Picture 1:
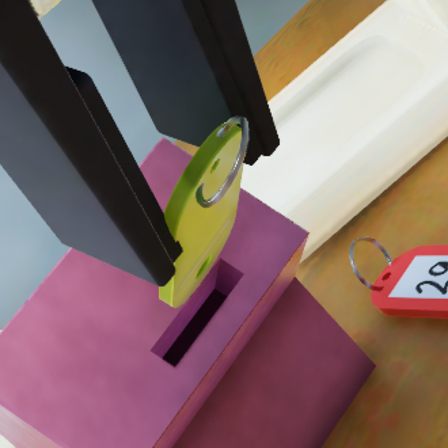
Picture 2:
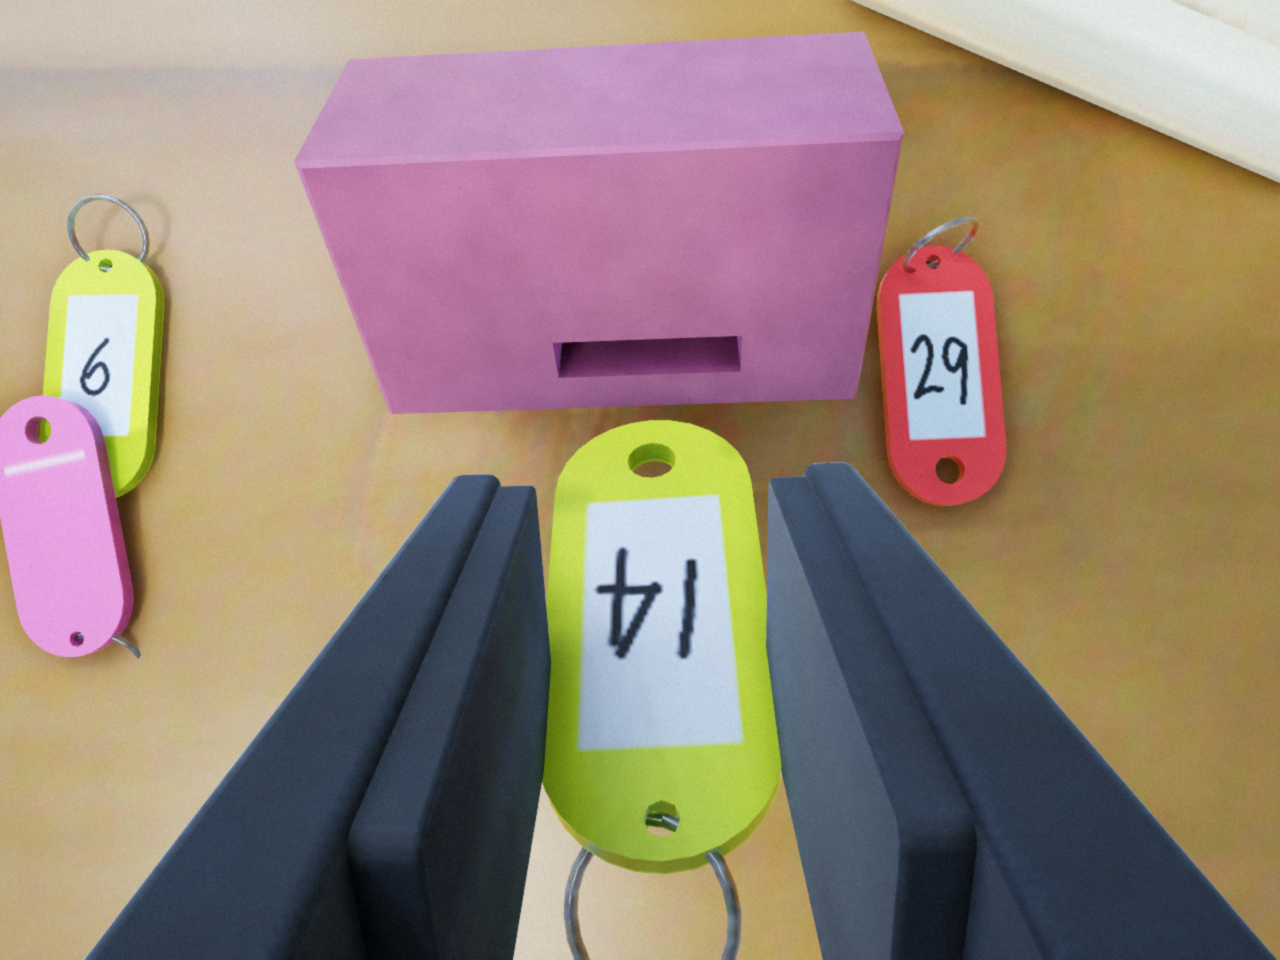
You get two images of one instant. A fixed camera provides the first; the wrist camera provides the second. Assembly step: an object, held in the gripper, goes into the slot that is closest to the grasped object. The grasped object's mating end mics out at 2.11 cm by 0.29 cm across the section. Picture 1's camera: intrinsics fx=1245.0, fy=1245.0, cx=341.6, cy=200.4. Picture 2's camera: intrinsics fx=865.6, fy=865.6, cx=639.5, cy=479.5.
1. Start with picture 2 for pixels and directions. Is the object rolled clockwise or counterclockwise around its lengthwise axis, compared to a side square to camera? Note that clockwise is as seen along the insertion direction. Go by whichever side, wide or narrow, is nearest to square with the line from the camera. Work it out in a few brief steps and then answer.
Across its leading end, its midline runs from (606, 432) to (696, 426)
Square to the camera, that would run from (606, 430) to (696, 428)
So it's rolled about 3° counterclockwise
=> Counterclockwise
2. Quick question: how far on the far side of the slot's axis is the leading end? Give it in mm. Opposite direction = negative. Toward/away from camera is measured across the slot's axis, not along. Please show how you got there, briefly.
Picture 2: leading end at (651, 429), slot at (647, 357)
Picture 1: leading end at (195, 277), slot at (198, 311)
Let g be the gap along the axis, d the offset away from picture 2's camera, and s the offset to the right in picture 2
s ≈ 0.5 mm
In picture 2 it looks 8.3 mm out along the axis: 0.65 g + 0.76 d = 8.3
In picture 1 it looks -1.4 mm across the axis (right is positive): 0.87 d + 0.49 s = -1.4
Solving: g = 15.0 mm, d = -1.9 mm
=> -1.9
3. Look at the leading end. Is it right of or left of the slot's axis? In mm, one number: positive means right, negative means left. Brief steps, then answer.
Leading end at (651, 429), slot at (647, 357)
Gap along the axis ≈ 15.1 mm
Pushed straight in, it lands at (651, 345)
Its miss has a component of 3.7 px right
Scale that way ≈ 7.74 px/mm
Offset = 3.7 / 7.74 = 0.5 mm
=> 0.5
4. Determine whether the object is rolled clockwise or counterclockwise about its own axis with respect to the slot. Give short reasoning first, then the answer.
Across its leading end, its midline runs from (606, 432) to (696, 426)
Matched to the slot, that would run from (606, 431) to (696, 427)
So it's rolled about 2° counterclockwise
=> Counterclockwise
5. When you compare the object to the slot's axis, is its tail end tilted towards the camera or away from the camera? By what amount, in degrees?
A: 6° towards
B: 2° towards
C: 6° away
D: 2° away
B
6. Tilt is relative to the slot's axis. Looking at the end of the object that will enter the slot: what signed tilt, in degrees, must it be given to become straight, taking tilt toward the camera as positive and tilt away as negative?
2°
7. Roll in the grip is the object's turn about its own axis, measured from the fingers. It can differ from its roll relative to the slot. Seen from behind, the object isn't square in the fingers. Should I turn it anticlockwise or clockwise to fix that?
clockwise
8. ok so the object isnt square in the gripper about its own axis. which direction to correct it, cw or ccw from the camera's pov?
cw
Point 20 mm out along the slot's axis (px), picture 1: (203, 275)
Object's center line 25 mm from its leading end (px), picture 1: (201, 219)
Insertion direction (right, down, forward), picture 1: [-0.16, 0.41, 0.90]
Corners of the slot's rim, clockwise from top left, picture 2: (552, 342), (742, 335), (740, 371), (558, 377)
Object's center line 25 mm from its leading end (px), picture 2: (656, 606)
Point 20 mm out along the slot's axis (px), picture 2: (647, 471)
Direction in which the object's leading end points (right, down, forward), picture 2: [-0.01, -0.73, 0.69]
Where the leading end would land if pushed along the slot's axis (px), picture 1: (192, 304)
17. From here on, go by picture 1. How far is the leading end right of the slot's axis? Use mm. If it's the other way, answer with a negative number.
-1.4
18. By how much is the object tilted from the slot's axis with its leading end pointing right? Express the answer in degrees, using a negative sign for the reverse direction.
1
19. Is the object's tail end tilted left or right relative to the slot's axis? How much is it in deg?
1° left
